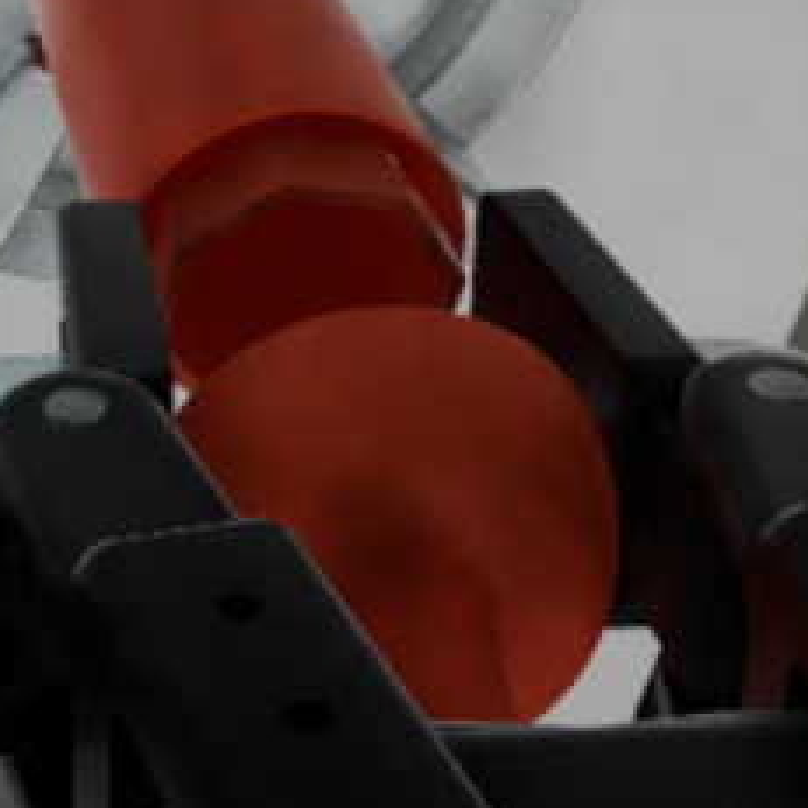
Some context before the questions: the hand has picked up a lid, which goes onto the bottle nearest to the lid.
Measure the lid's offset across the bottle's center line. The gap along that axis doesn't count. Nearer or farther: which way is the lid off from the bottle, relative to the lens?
Nearer
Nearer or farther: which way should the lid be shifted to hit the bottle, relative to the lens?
Farther
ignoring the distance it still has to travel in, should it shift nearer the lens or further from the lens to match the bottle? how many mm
further from the lens, 6.3 mm
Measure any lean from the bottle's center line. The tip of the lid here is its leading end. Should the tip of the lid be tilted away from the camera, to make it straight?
No
